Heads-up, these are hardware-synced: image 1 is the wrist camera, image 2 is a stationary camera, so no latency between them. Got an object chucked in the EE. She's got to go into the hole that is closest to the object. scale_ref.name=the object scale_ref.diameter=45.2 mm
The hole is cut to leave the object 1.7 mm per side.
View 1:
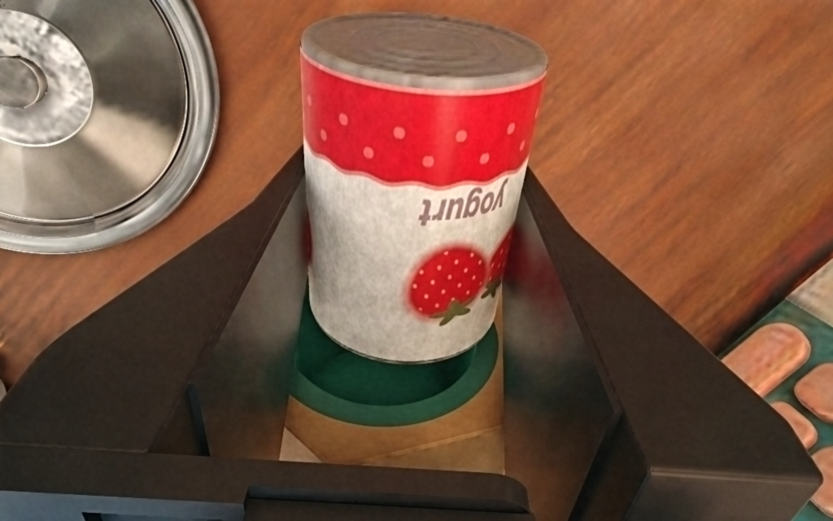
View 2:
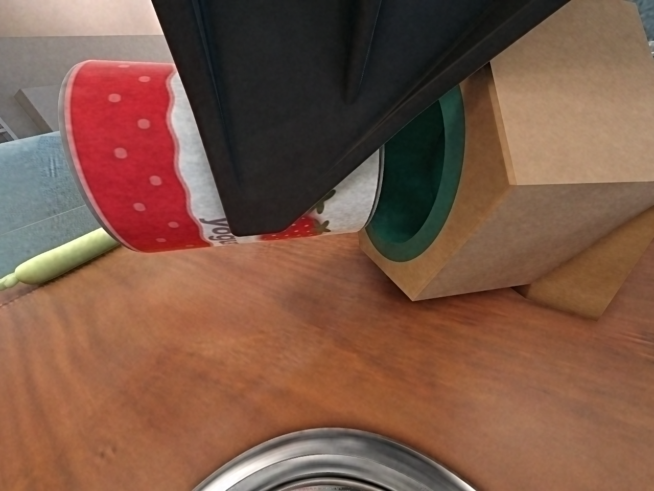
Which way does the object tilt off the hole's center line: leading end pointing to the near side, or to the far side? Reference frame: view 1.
near side
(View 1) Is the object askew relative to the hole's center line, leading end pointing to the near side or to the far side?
near side
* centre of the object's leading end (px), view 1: (403, 299)
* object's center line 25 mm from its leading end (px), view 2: (272, 163)
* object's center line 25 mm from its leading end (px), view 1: (410, 211)
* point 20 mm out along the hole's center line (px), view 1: (386, 267)
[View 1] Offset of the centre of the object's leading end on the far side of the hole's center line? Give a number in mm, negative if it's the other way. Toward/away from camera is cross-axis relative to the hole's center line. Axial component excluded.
-0.1
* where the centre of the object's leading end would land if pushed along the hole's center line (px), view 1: (400, 330)
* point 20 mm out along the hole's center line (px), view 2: (328, 167)
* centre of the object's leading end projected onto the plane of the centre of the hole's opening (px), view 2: (384, 160)
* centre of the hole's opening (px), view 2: (390, 166)
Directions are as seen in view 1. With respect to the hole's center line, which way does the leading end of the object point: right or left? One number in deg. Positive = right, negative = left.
0
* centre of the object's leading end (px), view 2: (353, 160)
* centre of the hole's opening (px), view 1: (382, 329)
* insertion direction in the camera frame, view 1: [-0.08, 0.79, 0.60]
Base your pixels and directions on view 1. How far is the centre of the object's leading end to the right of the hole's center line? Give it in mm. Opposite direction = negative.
4.6
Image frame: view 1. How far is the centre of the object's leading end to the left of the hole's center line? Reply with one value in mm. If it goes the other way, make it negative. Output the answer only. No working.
-4.6
